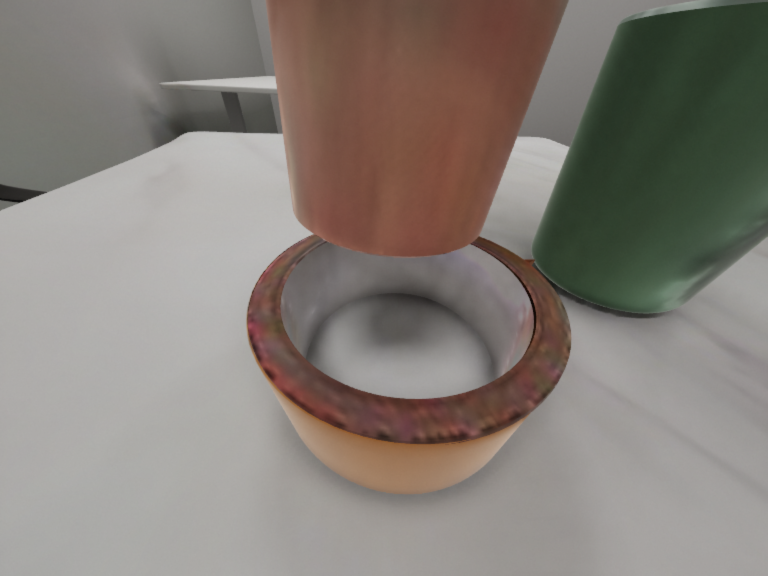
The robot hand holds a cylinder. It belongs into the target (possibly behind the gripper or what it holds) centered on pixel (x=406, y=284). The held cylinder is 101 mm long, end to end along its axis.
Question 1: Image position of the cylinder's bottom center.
[388, 209]
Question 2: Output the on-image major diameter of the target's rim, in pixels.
254 px
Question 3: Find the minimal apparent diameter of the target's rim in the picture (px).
172 px
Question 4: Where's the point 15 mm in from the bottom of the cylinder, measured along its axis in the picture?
[397, 137]
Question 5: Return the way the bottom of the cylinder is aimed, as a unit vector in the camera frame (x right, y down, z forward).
[-0.10, 0.76, 0.64]
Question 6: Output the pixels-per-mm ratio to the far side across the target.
2.0
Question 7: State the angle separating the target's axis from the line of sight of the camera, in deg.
50 degrees
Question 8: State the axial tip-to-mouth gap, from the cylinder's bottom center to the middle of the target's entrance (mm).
27.6 mm
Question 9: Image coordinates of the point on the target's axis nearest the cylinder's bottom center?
[416, 201]
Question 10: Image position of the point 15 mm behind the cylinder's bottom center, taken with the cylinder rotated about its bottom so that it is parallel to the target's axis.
[392, 136]
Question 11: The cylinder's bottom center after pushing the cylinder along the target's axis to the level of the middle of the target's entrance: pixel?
[385, 295]
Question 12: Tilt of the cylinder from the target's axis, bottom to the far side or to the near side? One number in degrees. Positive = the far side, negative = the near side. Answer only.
-1
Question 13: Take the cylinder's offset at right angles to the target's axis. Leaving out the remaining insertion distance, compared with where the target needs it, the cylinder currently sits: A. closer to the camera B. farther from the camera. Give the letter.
A
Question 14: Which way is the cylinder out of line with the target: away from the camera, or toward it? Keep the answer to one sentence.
It is out of line toward the camera.
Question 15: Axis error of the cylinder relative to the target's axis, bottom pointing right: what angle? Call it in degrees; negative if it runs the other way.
-4
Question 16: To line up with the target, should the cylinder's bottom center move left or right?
Right
